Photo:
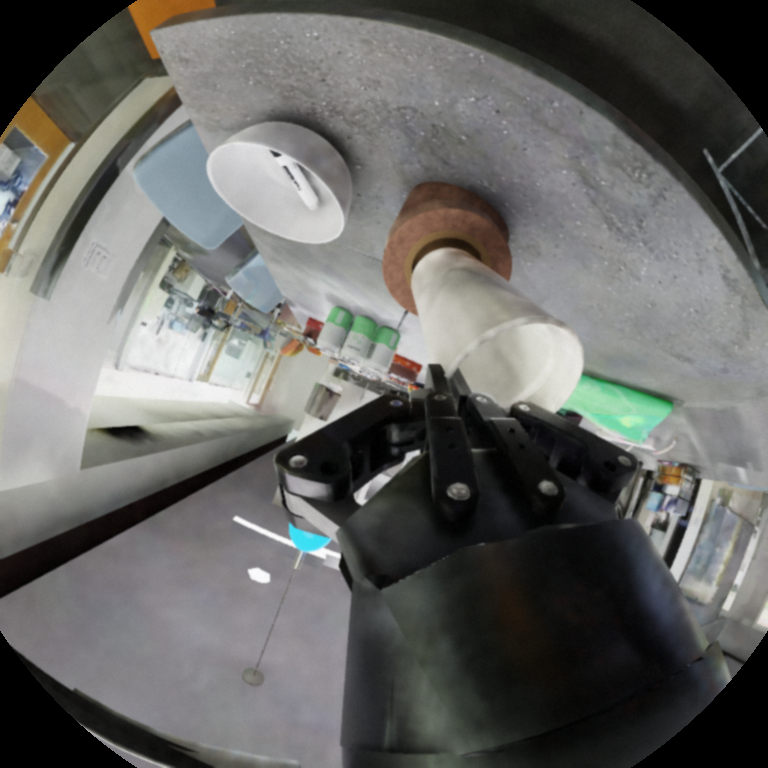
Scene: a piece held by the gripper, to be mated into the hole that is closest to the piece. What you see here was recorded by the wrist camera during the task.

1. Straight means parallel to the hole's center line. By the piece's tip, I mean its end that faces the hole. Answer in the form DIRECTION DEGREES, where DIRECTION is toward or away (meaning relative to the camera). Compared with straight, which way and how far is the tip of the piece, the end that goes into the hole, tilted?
away 4

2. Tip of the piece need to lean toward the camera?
Yes

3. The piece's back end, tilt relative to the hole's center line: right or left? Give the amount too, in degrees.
Right, 12°

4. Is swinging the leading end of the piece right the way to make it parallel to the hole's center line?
Yes
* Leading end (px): (445, 280)
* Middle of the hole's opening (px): (448, 270)
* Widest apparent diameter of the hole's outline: 72 px
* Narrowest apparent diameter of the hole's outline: 63 px
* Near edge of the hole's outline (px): (442, 238)
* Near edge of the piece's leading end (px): (439, 248)
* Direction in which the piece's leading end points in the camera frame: [-0.12, -0.66, 0.74]
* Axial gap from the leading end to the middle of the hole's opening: 17.9 mm
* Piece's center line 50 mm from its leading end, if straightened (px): (450, 311)
